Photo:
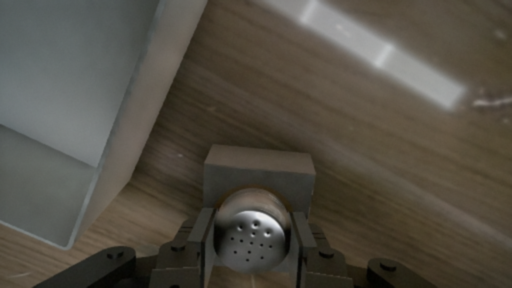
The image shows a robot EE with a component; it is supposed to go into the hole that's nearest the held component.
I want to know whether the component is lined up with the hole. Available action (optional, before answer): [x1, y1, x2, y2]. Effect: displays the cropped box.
[200, 158, 330, 288]
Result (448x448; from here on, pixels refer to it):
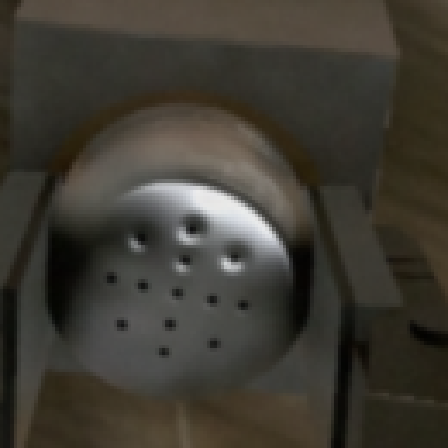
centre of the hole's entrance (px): [183, 218]
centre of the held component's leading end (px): [182, 220]
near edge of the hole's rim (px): [192, 109]
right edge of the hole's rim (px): [307, 229]
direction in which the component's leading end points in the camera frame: [0.02, -0.20, 0.98]
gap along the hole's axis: 5.7 mm
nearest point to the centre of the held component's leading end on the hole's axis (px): [181, 242]
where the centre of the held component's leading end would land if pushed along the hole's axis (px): [184, 196]
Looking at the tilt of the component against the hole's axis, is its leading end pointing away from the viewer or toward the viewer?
away
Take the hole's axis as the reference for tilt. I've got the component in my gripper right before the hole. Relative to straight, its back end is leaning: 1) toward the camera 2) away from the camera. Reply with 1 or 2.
1
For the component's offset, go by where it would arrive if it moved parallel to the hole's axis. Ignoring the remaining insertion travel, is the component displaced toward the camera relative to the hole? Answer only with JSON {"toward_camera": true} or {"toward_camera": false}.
{"toward_camera": true}
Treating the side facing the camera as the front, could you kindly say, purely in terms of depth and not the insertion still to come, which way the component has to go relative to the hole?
Toward the back
